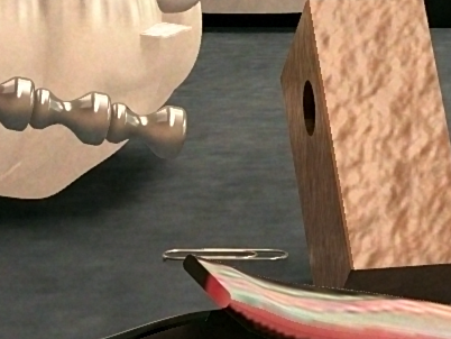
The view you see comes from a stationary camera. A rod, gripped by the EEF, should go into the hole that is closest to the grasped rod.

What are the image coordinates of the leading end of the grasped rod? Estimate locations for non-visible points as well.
(180, 134)

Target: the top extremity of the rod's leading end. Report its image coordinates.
(184, 108)

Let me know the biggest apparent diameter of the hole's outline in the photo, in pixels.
56 px

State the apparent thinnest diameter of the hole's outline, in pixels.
12 px

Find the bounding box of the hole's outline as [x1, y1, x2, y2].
[302, 80, 315, 136]

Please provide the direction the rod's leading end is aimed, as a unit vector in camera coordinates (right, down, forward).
[0.94, 0.17, 0.29]

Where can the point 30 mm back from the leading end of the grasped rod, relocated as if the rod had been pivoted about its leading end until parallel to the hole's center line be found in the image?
(35, 142)

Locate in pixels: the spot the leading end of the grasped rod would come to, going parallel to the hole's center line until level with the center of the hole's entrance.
(306, 127)

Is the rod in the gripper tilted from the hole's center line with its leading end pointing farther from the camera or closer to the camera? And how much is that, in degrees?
Farther, 4°

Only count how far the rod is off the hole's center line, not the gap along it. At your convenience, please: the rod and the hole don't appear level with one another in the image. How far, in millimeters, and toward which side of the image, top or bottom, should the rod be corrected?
Toward the top, 3.9 mm

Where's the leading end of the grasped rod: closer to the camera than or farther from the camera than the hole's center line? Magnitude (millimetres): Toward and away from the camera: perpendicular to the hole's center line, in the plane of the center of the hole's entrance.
Farther, 3.2 mm

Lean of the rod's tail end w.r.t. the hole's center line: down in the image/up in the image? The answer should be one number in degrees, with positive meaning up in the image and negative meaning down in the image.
13

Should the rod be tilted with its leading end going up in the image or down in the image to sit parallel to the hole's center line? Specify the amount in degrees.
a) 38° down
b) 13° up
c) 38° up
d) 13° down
b
